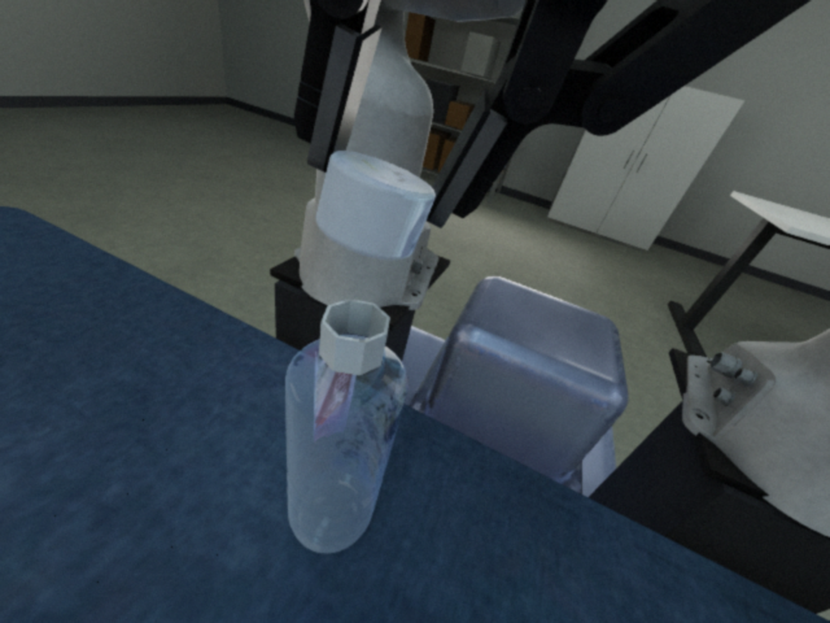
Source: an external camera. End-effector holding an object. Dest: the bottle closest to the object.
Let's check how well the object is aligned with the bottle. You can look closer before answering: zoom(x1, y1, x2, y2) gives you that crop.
zoom(240, 110, 520, 390)
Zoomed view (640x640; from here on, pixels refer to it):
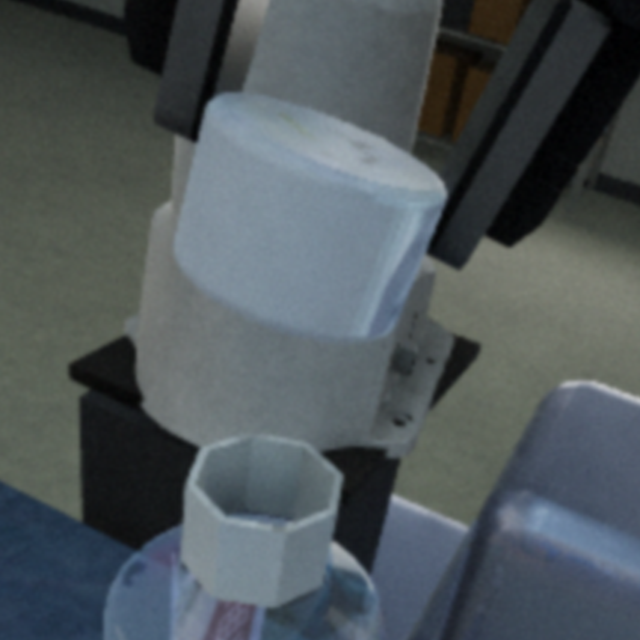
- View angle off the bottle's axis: 52°
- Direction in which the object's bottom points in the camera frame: [-0.36, 0.79, 0.50]
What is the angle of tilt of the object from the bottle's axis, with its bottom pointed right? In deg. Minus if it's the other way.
-9
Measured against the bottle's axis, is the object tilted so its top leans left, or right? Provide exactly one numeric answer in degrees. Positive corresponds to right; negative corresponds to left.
9
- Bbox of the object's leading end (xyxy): [171, 234, 393, 348]
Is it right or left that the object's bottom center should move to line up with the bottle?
Right
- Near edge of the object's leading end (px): [280, 336]
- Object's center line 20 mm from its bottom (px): [330, 151]
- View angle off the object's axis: 69°
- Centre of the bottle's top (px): [266, 478]
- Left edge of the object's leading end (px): [172, 249]
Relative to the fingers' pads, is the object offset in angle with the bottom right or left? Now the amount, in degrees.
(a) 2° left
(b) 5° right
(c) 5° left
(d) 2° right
b
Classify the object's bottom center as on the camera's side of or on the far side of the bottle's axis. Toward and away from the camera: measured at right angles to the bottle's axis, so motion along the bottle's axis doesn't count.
Camera's side
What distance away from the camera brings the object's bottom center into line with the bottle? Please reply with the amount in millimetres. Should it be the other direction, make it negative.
2.6
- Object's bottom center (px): [287, 287]
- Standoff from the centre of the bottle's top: 36.9 mm
